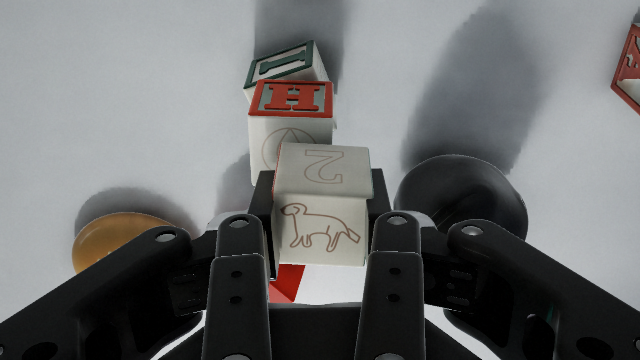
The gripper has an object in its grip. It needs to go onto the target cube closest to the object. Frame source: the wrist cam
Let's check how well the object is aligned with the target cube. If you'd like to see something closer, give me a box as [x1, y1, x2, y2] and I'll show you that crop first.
[240, 30, 520, 310]
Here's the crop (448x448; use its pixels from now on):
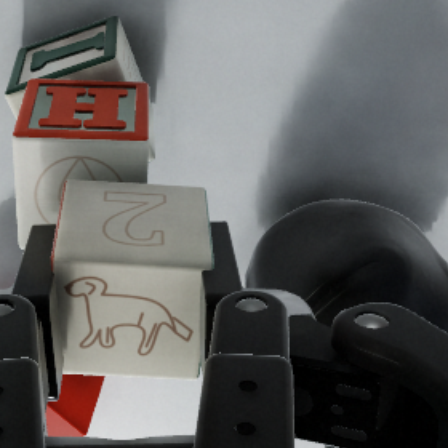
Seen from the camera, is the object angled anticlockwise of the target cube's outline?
No
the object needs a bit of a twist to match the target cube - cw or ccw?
ccw
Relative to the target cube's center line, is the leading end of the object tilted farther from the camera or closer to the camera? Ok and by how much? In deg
farther, 1 degree
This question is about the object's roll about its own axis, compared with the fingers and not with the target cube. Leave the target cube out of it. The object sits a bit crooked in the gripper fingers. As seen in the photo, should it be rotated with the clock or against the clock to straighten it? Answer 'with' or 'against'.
against
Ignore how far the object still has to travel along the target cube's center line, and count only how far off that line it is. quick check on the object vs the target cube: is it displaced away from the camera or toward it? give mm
away from the camera, 7.3 mm
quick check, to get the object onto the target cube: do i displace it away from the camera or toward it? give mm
toward the camera, 7.3 mm
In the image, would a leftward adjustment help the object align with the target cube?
Yes
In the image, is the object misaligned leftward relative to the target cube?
No
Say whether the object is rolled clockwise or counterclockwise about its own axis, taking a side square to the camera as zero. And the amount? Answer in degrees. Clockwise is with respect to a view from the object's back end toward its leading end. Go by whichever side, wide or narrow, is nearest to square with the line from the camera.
clockwise, 2 degrees
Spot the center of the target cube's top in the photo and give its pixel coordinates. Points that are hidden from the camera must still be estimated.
(80, 198)
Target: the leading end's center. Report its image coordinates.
(131, 238)
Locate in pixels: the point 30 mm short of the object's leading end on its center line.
(129, 321)
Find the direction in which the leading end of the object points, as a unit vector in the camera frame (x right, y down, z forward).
[0.02, -0.54, 0.84]
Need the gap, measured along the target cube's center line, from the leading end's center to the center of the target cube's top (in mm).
3.8 mm
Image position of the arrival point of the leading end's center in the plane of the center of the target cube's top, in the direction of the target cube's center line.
(131, 228)
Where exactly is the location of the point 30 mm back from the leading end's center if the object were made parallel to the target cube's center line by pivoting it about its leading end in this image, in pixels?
(129, 324)
